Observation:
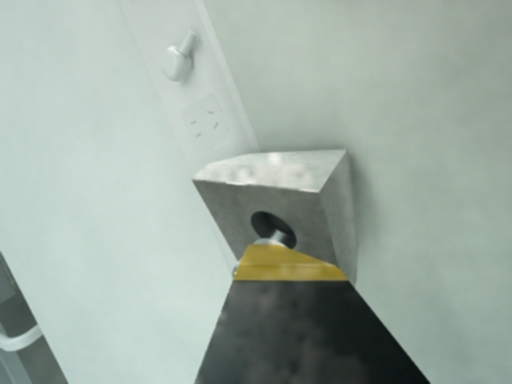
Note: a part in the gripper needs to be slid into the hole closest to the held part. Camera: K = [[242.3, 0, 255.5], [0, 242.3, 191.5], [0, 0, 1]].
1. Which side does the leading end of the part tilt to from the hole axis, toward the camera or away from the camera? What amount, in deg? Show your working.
Leading end at (276, 258)
10 mm back along its center line: (266, 272)
If it were straight, that would be at (265, 274)
The difference has a component of 1.2 px toward the camera
At about 0.82 px/mm, that's 1.2 / 0.82 = 1.5 mm
Its rear end leans asin(1.5 / 10) = 9° that way, so its leading end points away from the camera
Answer: away, 9°
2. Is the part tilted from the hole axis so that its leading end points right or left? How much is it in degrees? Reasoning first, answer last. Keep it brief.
Leading end at (276, 258)
10 mm back along its center line: (266, 272)
If it were straight, that would be at (265, 274)
The difference has a component of 0.0 px right
At about 2.15 px/mm, that's 0.0 / 2.15 = 0.0 mm
Its rear end leans asin(0.0 / 10) = 0° that way
Answer: 0°
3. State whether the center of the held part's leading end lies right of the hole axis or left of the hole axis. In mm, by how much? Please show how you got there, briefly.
Leading end at (276, 258), hole at (272, 231)
Gap along the axis ≈ 14.2 mm
Pushed straight in, it lands at (289, 237)
Its miss has a component of 17.4 px right
Scale that way ≈ 1.86 px/mm
Offset = 17.4 / 1.86 = 9.4 mm
Answer: right, 9.4 mm
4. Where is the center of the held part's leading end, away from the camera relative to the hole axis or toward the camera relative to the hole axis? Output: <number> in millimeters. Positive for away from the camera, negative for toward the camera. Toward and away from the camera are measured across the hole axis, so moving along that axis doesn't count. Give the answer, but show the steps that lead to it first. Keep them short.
Leading end at (276, 258), hole at (272, 231)
Gap along the axis ≈ 14.2 mm
Pushed straight in, it lands at (289, 237)
Its miss has a component of 4.2 px toward the camera
Scale that way ≈ 0.96 px/mm
Offset = 4.2 / 0.96 = 4.4 mm
Answer: -4.4
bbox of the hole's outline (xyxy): [250, 211, 296, 250]
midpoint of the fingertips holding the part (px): (257, 262)
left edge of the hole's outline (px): (251, 216)
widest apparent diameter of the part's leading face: 55 px
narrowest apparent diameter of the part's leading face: 31 px
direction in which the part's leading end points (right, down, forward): [0.50, -0.51, 0.69]
